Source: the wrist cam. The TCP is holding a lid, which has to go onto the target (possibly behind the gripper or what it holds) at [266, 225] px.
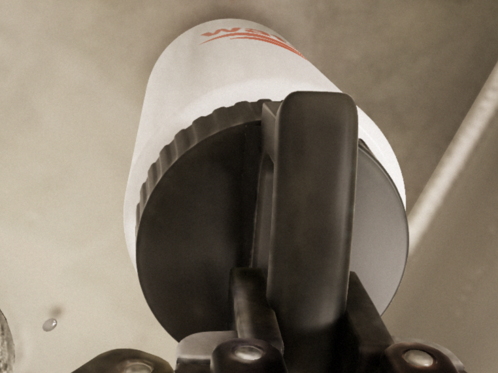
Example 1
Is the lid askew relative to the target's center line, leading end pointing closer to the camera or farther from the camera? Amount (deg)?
1° closer

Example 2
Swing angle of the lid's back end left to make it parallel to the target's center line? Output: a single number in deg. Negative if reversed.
1

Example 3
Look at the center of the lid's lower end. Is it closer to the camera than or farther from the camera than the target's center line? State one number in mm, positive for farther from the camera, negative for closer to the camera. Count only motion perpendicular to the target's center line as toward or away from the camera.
-12.6

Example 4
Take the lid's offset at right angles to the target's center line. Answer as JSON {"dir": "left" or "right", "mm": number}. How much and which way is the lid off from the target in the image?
{"dir": "left", "mm": 0.9}

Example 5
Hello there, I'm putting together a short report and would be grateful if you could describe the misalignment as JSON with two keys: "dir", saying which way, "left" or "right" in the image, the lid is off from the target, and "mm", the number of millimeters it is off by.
{"dir": "left", "mm": 0.9}

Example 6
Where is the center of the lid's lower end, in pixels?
(262,224)

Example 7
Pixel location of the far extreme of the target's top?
(301,340)

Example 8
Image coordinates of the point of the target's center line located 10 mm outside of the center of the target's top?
(269,236)

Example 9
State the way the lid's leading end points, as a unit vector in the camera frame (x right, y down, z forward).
[-0.03, -0.38, 0.93]

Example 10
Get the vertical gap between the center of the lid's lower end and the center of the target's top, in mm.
31.2

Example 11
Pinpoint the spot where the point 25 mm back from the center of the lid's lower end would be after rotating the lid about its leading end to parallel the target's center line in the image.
(273,259)

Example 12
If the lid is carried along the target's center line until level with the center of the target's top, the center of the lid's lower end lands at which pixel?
(252,190)

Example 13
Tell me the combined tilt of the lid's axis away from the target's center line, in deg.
1
